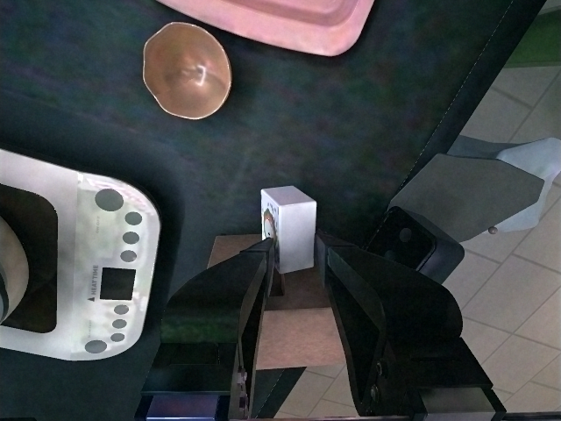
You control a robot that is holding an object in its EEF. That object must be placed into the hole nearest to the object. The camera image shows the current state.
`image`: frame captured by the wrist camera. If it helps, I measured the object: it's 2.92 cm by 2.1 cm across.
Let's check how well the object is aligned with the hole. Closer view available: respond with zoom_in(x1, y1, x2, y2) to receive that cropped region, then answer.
zoom_in(180, 170, 370, 360)
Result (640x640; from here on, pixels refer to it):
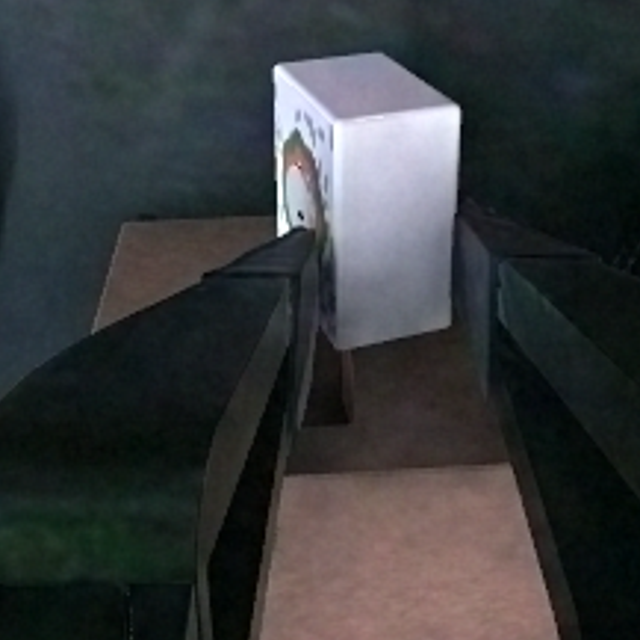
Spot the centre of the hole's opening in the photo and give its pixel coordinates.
[287, 366]
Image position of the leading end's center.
[360, 294]
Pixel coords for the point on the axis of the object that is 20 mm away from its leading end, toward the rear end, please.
[361, 183]
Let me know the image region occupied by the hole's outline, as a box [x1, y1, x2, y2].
[217, 310, 359, 431]
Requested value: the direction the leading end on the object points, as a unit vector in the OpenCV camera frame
[0.00, 0.93, 0.37]
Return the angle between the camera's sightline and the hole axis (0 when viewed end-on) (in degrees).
52 degrees
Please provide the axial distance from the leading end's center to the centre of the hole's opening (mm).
12 mm
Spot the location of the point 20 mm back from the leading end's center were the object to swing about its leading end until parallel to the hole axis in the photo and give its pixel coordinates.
[359, 186]
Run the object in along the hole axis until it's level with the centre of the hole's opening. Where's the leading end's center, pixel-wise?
[360, 355]
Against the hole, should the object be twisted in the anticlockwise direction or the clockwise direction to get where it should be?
clockwise
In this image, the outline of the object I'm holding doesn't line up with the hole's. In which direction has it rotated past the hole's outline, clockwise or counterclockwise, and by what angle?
Counterclockwise, 17°.
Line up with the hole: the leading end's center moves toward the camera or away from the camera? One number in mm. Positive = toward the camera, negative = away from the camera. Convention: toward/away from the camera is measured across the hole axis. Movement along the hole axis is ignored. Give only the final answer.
2
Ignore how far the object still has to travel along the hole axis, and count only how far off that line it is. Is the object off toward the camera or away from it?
away
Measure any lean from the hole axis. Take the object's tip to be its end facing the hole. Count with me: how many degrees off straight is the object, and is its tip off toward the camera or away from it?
3 degrees, toward the camera.
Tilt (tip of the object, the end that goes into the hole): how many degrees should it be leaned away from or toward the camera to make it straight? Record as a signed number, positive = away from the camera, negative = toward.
3°
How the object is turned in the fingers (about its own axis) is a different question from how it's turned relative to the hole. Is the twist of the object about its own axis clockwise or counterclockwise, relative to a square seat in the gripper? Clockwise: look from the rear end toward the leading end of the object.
Counterclockwise
